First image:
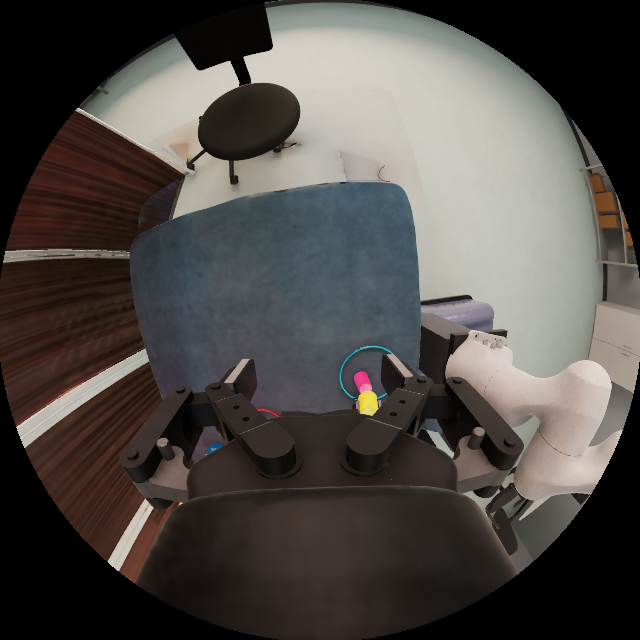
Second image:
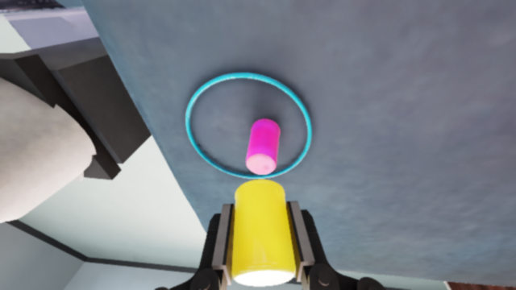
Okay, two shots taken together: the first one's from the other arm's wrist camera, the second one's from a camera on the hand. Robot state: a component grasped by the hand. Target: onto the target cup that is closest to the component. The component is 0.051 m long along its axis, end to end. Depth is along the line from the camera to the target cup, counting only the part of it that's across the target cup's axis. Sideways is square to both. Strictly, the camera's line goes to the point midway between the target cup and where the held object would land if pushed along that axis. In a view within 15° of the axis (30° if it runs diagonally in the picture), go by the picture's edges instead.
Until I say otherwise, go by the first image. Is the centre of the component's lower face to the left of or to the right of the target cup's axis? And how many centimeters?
Left, 0.3 cm
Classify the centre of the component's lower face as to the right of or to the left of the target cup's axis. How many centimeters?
Left, 0.3 cm
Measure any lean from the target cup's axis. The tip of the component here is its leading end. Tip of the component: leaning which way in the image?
Right
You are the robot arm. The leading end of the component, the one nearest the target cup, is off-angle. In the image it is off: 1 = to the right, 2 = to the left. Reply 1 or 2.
1
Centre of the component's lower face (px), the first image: (367, 398)
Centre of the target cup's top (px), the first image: (365, 389)
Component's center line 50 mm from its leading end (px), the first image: (369, 413)
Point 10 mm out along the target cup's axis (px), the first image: (366, 391)
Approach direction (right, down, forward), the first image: [-0.02, -0.21, 0.98]
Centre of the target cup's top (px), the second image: (260, 165)
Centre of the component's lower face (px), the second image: (259, 195)
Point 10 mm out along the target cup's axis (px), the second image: (259, 173)
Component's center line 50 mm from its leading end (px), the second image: (264, 275)
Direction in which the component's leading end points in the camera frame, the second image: [-0.04, -0.63, 0.77]
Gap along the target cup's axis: 3.3 cm
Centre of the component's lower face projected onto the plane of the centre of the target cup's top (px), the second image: (263, 163)
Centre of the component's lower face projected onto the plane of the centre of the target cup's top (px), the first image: (364, 390)
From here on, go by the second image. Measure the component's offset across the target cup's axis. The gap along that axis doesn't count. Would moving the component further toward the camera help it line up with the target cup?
No
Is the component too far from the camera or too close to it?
Too close to the camera, by 3 mm.
